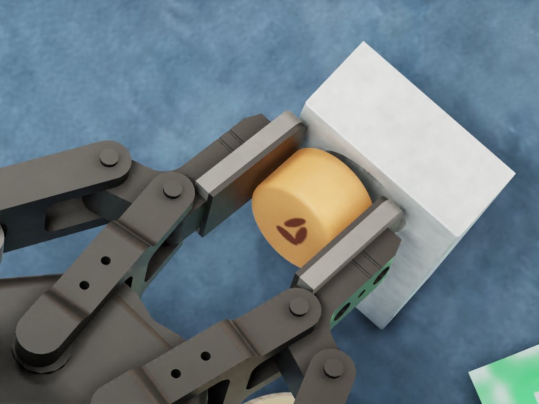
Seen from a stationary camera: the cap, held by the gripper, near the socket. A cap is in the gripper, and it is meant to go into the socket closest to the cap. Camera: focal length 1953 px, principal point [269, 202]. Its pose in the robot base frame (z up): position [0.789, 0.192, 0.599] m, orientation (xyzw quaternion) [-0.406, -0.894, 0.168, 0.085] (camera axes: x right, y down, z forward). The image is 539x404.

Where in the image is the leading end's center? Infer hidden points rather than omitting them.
[331, 192]
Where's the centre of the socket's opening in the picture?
[361, 191]
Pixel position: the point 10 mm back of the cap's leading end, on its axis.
[309, 213]
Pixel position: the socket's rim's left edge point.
[320, 153]
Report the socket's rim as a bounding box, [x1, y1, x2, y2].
[318, 150, 406, 231]
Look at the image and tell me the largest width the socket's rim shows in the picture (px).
114
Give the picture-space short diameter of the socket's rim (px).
37
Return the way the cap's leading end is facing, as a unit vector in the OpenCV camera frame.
[0.64, -0.56, 0.52]
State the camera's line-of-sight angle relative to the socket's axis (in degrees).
71.2
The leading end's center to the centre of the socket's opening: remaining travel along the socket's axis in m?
0.006 m
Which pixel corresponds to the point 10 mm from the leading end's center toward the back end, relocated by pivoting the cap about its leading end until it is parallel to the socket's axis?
[308, 218]
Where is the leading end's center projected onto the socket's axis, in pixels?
[347, 207]
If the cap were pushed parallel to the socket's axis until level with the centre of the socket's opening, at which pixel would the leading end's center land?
[346, 176]
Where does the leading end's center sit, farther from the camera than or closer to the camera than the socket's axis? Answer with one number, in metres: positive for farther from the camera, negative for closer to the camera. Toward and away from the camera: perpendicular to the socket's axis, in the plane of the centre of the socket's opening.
0.000
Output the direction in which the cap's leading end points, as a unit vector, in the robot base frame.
[-0.96, 0.02, -0.27]
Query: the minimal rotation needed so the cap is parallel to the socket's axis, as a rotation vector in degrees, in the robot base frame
[0, 16, 1]
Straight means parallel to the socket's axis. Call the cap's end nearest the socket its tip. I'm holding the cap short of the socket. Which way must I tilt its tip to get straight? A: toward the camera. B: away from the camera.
A
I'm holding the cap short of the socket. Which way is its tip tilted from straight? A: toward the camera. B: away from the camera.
B
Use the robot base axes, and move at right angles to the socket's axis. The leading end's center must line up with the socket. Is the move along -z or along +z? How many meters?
0.002 m -z
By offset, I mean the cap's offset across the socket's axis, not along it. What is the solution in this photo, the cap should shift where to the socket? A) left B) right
B
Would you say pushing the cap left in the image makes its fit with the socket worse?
Yes
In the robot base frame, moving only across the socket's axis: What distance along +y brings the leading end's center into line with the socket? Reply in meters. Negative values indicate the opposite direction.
0.006
